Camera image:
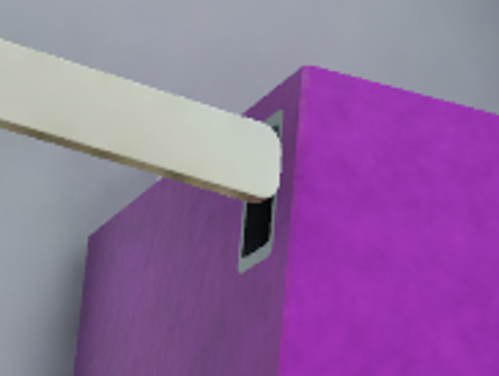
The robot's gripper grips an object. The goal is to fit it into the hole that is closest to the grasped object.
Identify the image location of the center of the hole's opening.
x=260, y=191

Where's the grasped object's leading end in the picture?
x=276, y=168

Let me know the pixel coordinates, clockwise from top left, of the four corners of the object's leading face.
x=272, y=135, x=282, y=129, x=281, y=202, x=271, y=208

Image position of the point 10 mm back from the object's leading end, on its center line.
x=171, y=136

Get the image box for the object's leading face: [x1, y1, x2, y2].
[271, 129, 282, 208]

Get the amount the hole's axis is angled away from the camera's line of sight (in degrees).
68

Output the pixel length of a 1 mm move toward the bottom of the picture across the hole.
11.7

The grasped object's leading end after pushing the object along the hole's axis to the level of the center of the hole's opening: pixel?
x=310, y=176

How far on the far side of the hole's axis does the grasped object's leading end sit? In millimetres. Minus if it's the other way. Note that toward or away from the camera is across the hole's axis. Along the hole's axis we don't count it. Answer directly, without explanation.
-9.7

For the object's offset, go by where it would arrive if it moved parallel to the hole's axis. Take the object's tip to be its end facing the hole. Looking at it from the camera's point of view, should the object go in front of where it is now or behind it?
behind

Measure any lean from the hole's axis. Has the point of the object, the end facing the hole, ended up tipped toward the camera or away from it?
Away from it

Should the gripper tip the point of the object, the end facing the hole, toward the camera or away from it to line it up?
Toward the camera

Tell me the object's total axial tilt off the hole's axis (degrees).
9
